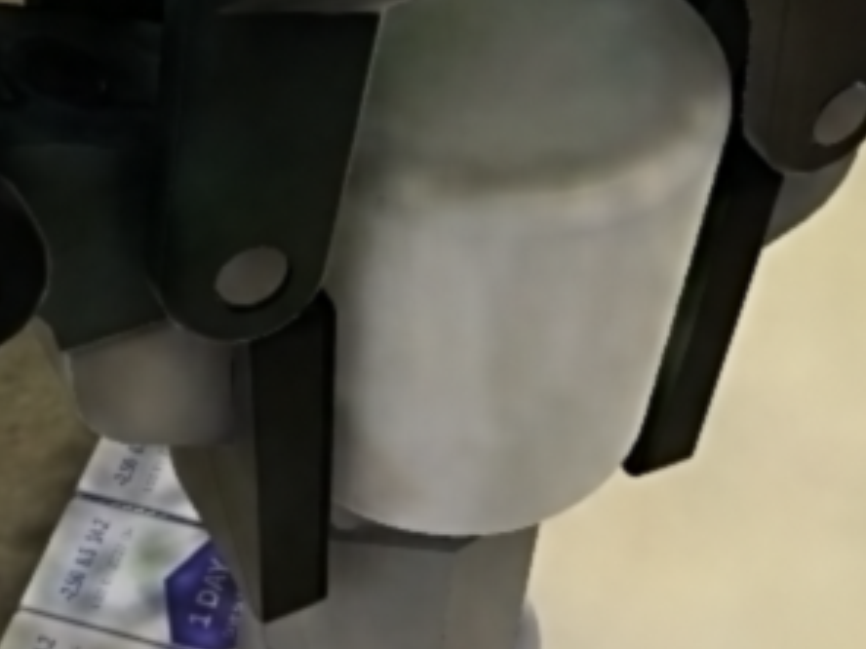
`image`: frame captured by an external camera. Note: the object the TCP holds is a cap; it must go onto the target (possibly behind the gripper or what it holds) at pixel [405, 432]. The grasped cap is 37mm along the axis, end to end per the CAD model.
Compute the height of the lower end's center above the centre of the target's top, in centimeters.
0.75 cm

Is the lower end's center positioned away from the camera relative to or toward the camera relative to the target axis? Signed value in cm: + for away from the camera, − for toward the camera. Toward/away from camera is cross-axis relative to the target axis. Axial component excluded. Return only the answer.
-0.16

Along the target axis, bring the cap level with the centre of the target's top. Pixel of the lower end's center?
(446, 448)

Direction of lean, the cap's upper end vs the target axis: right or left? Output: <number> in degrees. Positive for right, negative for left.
0

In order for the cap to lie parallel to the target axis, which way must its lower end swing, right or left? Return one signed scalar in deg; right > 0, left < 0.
0

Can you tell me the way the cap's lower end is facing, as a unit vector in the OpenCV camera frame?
[-0.09, 0.52, 0.85]

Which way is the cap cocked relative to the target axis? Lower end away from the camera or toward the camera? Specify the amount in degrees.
away, 1°

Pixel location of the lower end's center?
(451, 395)

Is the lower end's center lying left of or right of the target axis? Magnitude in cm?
right, 0.41 cm

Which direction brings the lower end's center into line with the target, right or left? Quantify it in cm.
left, 0.41 cm

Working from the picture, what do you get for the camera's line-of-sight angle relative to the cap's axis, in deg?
42°
